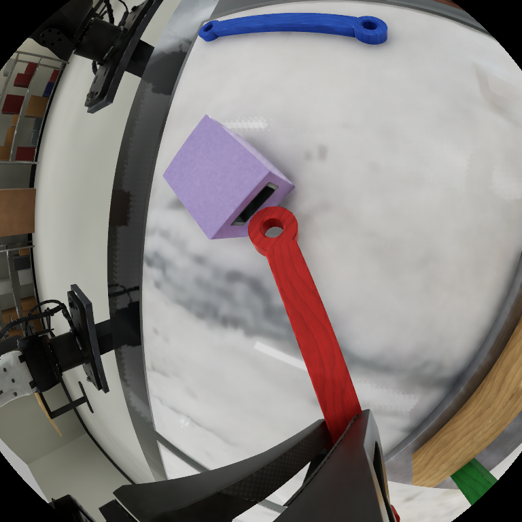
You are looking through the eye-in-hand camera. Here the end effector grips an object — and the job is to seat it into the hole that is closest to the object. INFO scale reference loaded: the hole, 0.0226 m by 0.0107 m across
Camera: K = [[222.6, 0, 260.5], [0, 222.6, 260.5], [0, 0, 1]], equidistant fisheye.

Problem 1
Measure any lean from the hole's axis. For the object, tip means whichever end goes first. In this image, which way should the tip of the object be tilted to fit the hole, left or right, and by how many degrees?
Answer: Left, 16 degrees

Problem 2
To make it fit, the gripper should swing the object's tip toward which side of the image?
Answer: Left

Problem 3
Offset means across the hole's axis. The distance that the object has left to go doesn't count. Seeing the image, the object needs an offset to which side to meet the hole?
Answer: The left

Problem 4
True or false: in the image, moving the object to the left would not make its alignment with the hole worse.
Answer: True

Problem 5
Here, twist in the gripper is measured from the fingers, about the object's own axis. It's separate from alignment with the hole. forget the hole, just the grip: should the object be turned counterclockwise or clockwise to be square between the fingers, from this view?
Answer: counterclockwise

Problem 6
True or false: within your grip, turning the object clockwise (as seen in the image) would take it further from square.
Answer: True

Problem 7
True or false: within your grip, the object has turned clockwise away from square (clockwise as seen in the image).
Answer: True

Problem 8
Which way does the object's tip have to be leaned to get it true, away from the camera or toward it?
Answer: Toward

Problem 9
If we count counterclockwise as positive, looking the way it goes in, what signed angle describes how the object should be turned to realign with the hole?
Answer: 27°

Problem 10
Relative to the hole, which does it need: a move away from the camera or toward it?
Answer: toward

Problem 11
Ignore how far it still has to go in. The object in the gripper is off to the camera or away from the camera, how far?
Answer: Away from the camera, 3.5 mm.
